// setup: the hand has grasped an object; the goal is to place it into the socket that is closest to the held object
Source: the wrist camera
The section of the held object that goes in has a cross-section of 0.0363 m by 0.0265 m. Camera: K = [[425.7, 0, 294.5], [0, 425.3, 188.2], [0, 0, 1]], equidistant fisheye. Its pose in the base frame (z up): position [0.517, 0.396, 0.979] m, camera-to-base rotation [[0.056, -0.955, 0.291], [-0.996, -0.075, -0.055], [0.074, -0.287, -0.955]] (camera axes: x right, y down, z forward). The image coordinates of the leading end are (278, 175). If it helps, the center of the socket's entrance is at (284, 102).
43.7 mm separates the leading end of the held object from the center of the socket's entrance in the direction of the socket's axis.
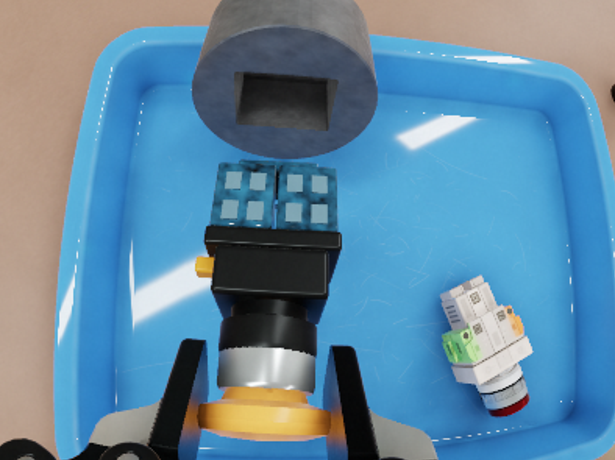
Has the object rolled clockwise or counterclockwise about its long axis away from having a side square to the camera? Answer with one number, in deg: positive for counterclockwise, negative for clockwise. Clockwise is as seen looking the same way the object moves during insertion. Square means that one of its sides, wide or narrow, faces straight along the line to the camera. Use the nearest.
2
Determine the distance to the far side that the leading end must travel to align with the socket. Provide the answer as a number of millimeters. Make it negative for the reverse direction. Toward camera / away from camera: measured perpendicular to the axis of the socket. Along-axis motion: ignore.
10
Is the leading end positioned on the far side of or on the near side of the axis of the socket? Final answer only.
near side
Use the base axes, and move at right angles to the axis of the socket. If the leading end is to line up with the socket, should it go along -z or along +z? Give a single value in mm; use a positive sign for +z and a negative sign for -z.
-10
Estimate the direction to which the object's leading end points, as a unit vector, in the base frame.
[0.96, 0.00, -0.28]
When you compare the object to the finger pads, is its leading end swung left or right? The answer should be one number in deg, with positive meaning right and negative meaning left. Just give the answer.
0
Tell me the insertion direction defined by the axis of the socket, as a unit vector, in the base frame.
[0.96, 0.00, -0.29]
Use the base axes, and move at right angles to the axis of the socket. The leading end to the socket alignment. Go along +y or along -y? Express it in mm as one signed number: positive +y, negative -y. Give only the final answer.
0
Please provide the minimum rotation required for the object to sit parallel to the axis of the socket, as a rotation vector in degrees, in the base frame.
[0, 1, 0]
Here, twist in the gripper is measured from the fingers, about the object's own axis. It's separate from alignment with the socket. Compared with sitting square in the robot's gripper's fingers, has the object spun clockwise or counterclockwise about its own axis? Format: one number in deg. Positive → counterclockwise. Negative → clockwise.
2
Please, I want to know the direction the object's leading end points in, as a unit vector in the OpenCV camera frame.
[0.03, -0.84, 0.55]
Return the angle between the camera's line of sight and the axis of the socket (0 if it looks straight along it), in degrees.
45
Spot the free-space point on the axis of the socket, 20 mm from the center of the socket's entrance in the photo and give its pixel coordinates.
(281, 140)
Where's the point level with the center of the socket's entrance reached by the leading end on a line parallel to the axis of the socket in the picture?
(284, 83)
